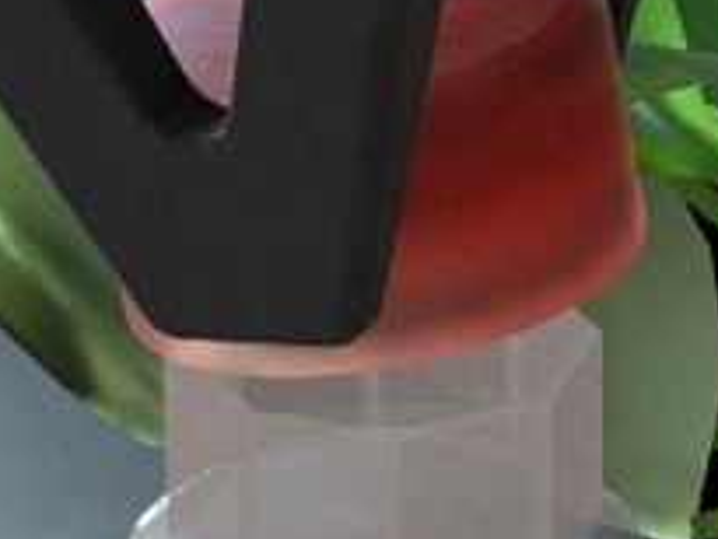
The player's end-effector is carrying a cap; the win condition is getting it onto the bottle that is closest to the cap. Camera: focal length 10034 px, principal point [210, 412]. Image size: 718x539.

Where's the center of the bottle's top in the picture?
[384, 339]
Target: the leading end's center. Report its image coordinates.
[385, 266]
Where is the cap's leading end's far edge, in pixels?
[387, 166]
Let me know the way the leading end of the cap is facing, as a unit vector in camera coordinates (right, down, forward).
[0.18, 0.90, 0.39]
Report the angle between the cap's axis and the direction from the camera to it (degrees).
67
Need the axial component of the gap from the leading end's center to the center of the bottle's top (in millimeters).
5
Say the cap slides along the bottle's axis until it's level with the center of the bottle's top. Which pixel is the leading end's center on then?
[386, 341]
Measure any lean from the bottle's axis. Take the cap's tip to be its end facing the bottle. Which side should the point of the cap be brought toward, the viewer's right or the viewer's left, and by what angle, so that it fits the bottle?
The viewer's left, 9°
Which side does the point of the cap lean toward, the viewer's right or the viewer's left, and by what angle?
The viewer's right, 9°
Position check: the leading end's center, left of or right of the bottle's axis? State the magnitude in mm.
0 mm
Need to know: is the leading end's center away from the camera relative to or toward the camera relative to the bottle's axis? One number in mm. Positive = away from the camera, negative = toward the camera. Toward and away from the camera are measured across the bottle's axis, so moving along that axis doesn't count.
0
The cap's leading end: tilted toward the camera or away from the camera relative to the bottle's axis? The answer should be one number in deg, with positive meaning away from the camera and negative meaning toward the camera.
-4
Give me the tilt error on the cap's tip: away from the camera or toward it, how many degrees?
Toward the camera, 4°
